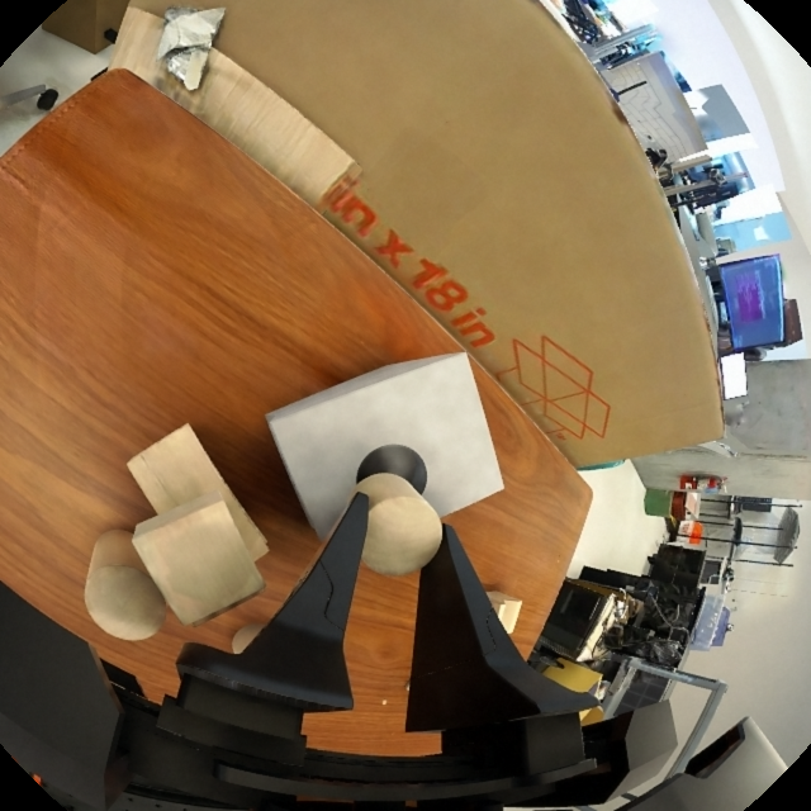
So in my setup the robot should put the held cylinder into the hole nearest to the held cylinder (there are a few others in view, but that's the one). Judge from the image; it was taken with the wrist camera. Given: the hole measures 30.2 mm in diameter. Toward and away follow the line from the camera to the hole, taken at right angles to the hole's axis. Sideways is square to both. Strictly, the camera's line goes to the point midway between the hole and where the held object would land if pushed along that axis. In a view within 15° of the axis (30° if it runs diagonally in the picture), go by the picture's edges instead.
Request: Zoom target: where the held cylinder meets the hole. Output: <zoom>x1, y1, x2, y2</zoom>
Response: <zoom>290, 360, 460, 530</zoom>
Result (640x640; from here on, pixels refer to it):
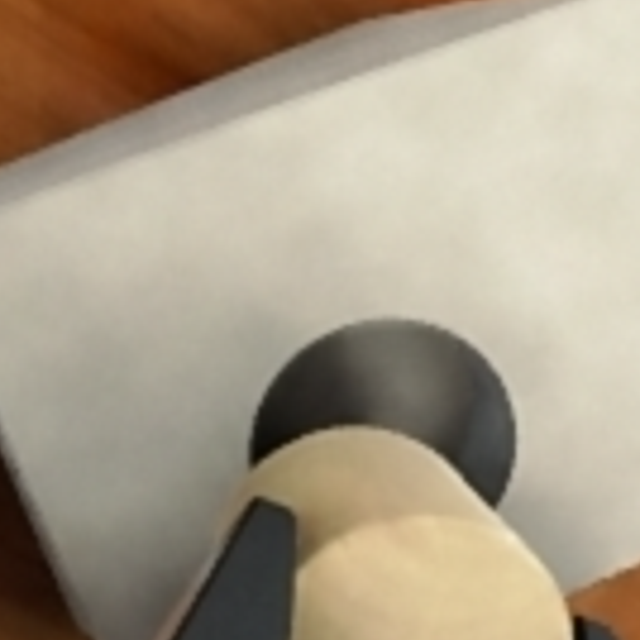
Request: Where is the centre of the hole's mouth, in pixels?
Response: [385, 450]
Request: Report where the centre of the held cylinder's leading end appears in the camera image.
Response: [348, 556]
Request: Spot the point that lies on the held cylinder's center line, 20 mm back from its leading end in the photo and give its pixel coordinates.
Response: [391, 628]
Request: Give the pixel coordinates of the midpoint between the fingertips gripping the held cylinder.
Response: [400, 588]
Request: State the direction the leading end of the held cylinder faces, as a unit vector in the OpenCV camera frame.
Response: [-0.26, -0.07, 0.96]
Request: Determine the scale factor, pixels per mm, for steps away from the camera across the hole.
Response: 8.4
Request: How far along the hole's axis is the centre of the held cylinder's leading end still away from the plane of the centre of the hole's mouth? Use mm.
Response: 8.1 mm
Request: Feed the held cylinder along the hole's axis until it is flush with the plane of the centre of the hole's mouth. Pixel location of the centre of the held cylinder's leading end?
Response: [335, 530]
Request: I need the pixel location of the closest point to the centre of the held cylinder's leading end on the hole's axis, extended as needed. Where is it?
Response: [401, 472]
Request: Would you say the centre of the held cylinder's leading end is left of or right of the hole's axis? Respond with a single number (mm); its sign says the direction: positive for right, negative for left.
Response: -9.3
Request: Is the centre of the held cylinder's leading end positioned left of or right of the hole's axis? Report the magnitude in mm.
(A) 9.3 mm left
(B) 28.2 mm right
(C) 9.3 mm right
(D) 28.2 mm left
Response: A
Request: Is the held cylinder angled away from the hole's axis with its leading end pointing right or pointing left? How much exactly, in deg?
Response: Left, 1.6°
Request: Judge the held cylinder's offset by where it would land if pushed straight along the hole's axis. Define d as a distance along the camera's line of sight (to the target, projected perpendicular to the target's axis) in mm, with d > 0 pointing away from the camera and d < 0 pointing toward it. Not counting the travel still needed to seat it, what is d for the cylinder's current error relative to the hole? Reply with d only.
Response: 5.3
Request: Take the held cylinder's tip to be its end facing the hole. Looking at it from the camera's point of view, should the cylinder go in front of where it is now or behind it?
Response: front
